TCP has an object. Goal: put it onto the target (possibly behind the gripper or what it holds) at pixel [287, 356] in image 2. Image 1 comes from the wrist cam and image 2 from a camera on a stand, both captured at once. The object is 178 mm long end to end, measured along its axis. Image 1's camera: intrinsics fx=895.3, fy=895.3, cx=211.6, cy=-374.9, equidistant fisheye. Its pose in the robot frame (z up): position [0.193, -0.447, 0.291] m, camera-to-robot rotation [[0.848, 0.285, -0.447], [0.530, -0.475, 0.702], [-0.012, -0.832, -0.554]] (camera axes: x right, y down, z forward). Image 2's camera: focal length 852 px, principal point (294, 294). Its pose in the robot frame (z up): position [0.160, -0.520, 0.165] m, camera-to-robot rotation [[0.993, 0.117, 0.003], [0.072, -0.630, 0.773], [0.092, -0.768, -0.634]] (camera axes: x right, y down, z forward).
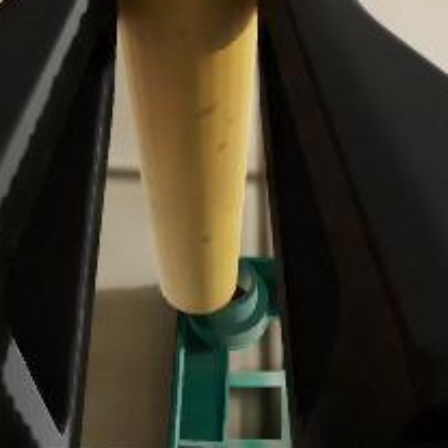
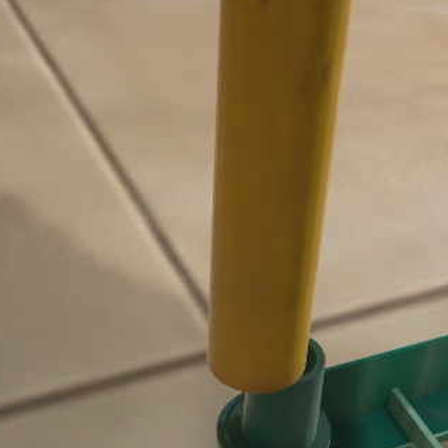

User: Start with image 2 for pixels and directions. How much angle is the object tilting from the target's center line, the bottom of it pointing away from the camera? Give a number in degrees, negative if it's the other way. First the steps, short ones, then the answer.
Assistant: Bottom at (256, 359)
50 mm back along its center line: (275, 131)
If it were straight, that would be at (276, 136)
The difference has a component of 5.0 px away from the camera
At about 3.03 px/mm, that's 5.0 / 3.03 = 1.7 mm
Its upper end leans asin(1.7 / 50) = 2° that way, so its bottom points toward the camera
Final answer: -2

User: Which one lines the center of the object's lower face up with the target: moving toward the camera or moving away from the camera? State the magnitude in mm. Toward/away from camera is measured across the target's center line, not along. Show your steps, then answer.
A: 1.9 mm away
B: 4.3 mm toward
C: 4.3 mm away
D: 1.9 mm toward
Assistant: Image 2: bottom at (256, 359), target at (287, 356)
Image 1: bottom at (198, 280), target at (227, 280)
Let g be the gap along the axis, d the offset away from image 2's camera, and s the offset to the right in image 2
s ≈ -6.2 mm
In image 2 it looks -1.2 mm out along the axis: 0.72 g + 0.69 d + 0.02 s = -1.2
In image 1 it looks 0.0 mm out along the axis: 0.25 g + 0.84 d - 0.48 s = 0.0
Solving: g = 2.7 mm, d = -4.3 mm
Final answer: C
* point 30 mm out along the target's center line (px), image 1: (227, 251)
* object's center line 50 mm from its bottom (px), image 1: (195, 219)
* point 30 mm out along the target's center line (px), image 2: (302, 237)
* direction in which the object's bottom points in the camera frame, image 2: [-0.09, 0.79, 0.61]
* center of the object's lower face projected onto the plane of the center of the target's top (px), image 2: (255, 368)
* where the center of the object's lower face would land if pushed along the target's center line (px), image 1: (198, 282)
